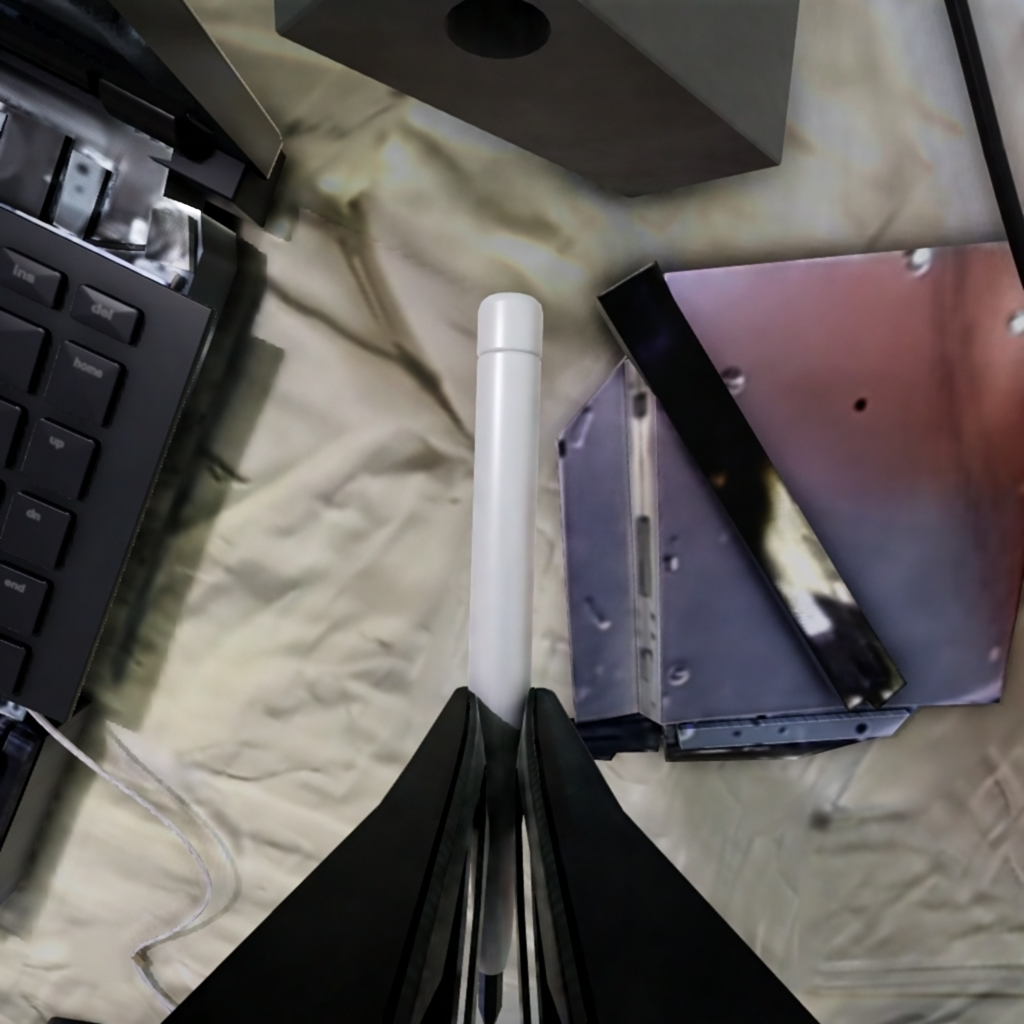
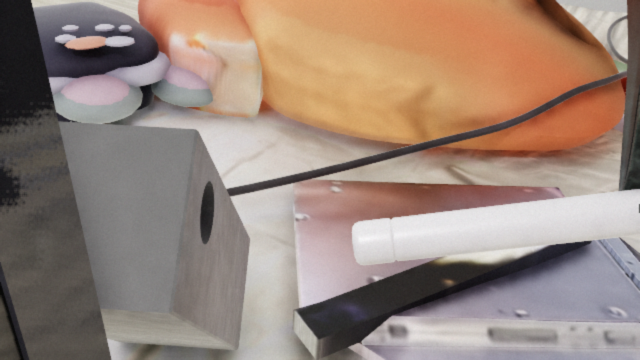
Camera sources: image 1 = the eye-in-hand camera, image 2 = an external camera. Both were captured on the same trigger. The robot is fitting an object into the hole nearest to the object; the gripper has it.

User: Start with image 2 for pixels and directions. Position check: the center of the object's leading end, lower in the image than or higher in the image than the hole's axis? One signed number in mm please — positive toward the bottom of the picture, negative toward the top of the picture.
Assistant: 5.2

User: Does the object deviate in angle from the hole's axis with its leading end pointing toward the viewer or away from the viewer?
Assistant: away

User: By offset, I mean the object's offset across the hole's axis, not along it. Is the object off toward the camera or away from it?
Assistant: away

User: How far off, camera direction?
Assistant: 6.7 mm too far from the camera.

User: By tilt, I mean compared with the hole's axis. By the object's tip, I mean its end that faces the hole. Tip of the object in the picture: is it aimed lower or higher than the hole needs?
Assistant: lower

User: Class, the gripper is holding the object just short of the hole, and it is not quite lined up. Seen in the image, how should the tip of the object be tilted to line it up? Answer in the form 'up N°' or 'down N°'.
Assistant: up 10°

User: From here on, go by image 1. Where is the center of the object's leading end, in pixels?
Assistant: (511, 300)

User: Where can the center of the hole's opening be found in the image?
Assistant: (497, 29)

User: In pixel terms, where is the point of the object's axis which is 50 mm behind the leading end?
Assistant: (501, 605)

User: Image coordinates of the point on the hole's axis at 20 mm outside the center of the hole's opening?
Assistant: (494, 187)

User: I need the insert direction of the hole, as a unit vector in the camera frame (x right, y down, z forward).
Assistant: [0.03, -0.98, -0.21]

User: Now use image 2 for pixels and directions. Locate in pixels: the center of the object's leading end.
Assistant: (353, 244)

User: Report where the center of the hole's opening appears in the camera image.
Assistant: (207, 212)

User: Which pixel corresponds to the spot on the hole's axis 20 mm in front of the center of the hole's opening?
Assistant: (293, 218)

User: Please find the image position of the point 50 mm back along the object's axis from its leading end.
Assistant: (569, 219)

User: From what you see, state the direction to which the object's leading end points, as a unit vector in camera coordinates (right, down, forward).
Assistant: [-0.98, 0.12, 0.13]

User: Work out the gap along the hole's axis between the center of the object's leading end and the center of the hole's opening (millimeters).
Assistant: 34.4 mm

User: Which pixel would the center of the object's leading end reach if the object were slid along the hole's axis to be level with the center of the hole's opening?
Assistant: (211, 235)

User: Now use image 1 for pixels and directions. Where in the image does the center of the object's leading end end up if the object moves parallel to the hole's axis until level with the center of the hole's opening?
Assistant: (517, 61)

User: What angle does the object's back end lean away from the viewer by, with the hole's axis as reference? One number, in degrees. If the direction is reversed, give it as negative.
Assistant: -12
